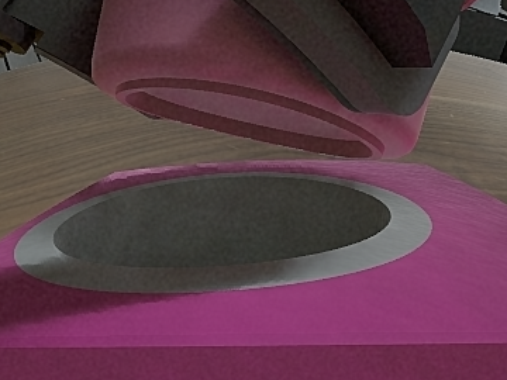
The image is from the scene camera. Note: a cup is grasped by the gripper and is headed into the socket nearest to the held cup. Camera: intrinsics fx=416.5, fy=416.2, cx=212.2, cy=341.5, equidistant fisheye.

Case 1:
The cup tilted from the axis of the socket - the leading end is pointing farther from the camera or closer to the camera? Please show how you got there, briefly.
If it were straight, the cup would be seen about 87° from end-on
It's seen about 98° from end-on
Its rear end leans 98 - 87 = 11° farther from the camera, so its leading end points closer to the camera
Answer: closer
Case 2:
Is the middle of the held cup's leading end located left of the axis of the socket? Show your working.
Leading end at (249, 125), socket at (220, 204)
Gap along the axis ≈ 14.9 mm
Pushed straight in, it lands at (253, 203)
Its miss has a component of 33.2 px right
Scale that way ≈ 5.32 px/mm
Offset = 33.2 / 5.32 = 6.2 mm
Answer: no
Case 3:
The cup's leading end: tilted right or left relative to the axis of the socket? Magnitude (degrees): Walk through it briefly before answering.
Leading end at (249, 125)
10 mm back along its center line: (260, 74)
If it were straight, that would be at (245, 71)
The difference has a component of 15.9 px right
At about 5.65 px/mm, that's 15.9 / 5.65 = 2.8 mm
Its rear end leans asin(2.8 / 10) = 16° that way, so its leading end points left
Answer: left, 16 deg
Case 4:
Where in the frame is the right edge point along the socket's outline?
(381, 201)
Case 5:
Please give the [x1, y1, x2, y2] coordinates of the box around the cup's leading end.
[103, 84, 393, 164]
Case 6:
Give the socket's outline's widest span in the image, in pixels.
339 px
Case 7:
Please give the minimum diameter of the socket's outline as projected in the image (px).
88 px
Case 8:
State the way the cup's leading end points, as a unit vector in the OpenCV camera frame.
[-0.21, 0.90, 0.38]
